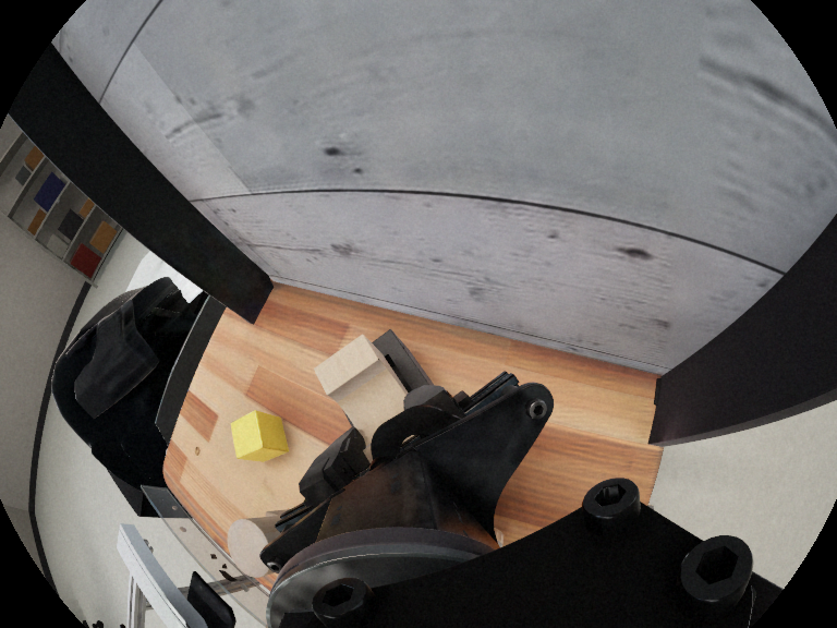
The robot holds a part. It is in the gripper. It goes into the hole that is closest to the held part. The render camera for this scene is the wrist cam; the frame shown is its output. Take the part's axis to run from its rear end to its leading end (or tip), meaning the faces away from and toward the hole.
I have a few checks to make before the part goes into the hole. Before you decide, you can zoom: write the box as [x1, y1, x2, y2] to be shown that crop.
[250, 240, 530, 520]
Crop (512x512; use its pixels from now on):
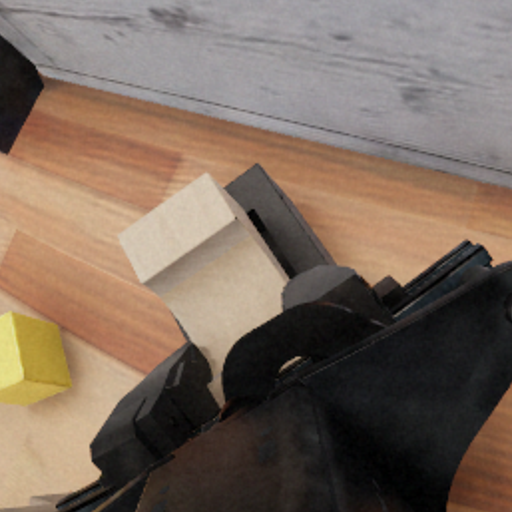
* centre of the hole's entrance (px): [262, 323]
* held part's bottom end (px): [254, 319]
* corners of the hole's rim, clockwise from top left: [171, 268], [253, 208], [372, 382], [274, 446]
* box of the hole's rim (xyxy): [171, 208, 372, 446]
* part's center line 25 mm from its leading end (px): [224, 305]
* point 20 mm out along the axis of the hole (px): [235, 312]
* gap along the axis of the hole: 6.4 mm
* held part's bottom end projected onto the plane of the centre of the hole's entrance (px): [262, 322]

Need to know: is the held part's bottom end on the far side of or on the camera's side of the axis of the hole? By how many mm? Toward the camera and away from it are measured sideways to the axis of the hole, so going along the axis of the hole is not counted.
far side, 0.3 mm

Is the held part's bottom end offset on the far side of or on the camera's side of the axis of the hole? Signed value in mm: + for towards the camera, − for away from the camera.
-0.3

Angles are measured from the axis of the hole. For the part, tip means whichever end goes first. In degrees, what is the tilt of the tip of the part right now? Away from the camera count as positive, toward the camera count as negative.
+5°
